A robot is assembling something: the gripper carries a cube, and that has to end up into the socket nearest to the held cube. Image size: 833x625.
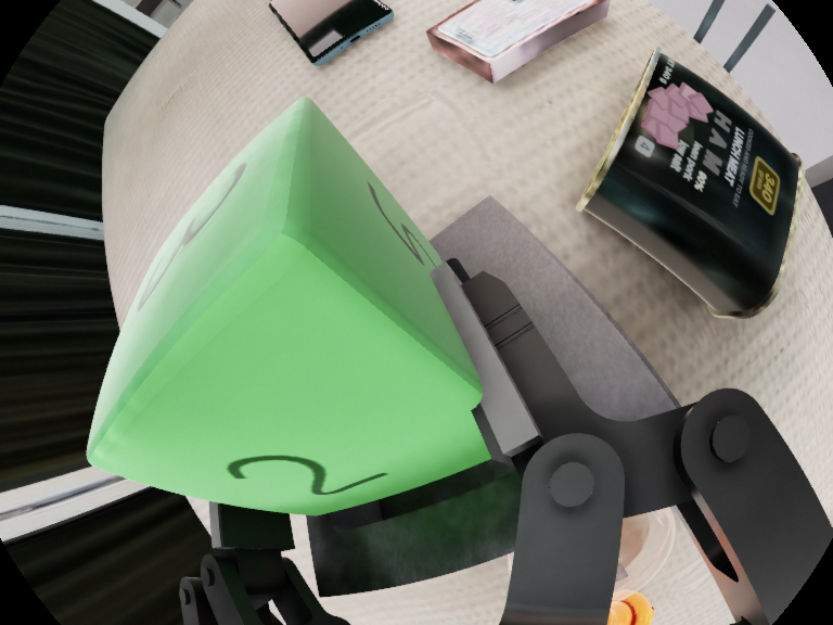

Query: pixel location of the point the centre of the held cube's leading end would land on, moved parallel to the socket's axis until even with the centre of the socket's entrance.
(387, 386)
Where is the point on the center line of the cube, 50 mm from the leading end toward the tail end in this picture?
(242, 298)
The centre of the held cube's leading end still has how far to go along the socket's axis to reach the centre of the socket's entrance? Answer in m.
0.0049 m
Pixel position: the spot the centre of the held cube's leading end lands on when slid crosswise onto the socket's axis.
(386, 384)
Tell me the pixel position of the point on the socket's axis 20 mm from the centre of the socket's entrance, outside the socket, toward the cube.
(351, 365)
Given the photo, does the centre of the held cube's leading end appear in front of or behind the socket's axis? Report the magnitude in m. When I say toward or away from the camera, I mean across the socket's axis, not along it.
behind, 0.0044 m
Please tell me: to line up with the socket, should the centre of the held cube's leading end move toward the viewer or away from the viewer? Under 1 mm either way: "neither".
toward
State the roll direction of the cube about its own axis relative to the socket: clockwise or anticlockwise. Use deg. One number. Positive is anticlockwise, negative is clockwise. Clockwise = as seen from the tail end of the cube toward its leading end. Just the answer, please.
-1
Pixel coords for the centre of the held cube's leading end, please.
(377, 380)
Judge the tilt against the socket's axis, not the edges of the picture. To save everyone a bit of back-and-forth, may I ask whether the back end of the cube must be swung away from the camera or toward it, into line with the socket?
Away
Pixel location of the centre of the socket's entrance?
(396, 389)
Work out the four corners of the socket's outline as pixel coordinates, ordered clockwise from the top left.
(313, 357), (451, 249), (566, 442), (334, 543)
